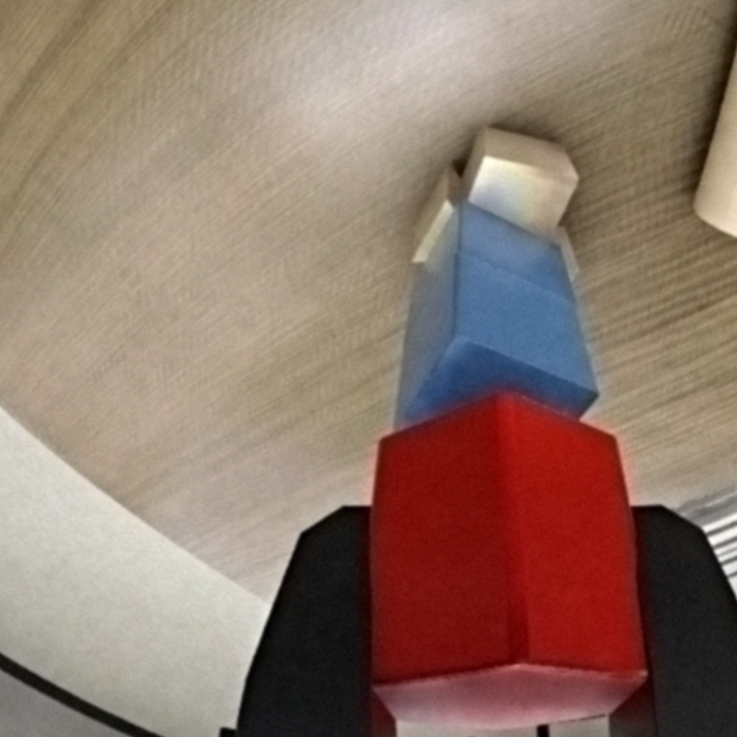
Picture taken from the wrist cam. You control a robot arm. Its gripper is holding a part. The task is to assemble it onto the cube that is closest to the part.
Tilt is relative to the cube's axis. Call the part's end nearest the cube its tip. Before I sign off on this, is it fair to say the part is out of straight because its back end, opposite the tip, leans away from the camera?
Yes

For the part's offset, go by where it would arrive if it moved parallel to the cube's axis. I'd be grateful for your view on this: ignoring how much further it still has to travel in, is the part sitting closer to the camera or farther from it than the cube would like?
farther
